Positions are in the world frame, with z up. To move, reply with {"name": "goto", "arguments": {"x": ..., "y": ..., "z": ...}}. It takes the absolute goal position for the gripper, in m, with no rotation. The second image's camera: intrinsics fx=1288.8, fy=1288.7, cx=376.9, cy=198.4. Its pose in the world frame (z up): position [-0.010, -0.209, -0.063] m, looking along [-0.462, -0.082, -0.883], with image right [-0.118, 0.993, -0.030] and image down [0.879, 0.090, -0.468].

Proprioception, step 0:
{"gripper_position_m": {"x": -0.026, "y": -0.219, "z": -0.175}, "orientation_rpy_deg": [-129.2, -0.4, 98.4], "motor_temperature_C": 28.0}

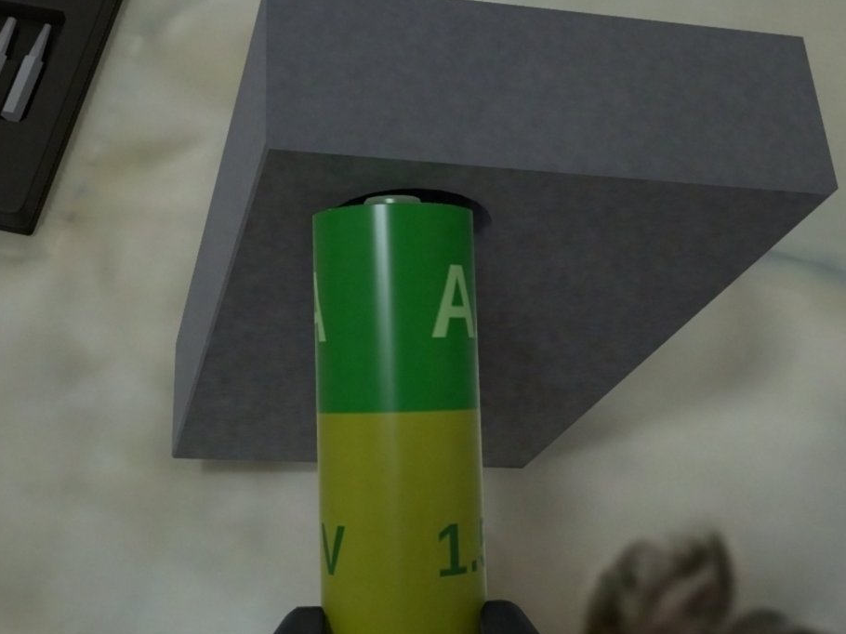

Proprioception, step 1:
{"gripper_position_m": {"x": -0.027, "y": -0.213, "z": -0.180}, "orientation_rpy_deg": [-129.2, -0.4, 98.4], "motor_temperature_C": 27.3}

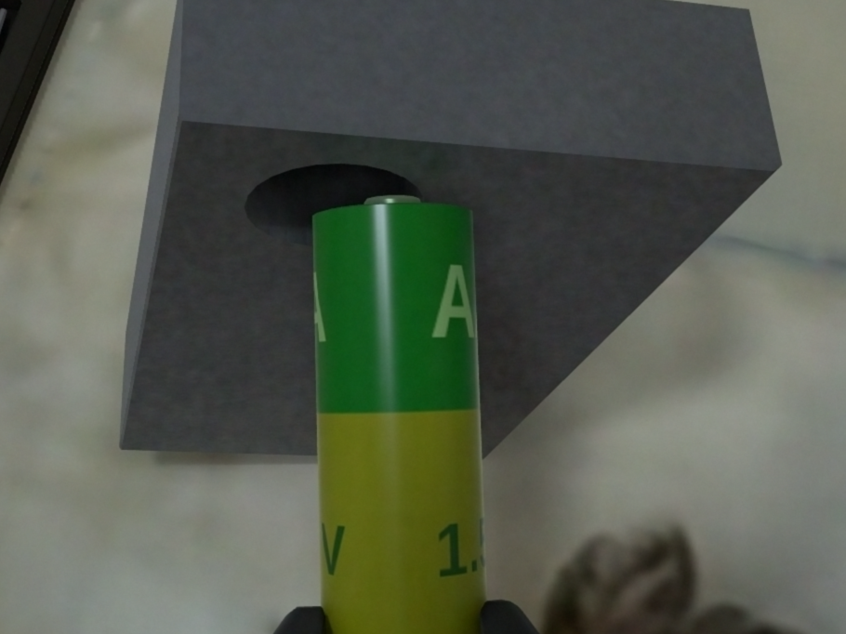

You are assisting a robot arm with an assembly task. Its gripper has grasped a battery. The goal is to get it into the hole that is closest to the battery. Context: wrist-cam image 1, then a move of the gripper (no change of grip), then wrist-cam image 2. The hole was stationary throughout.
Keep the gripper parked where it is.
{"name": "goto", "arguments": {"x": -0.027, "y": -0.213, "z": -0.180}}
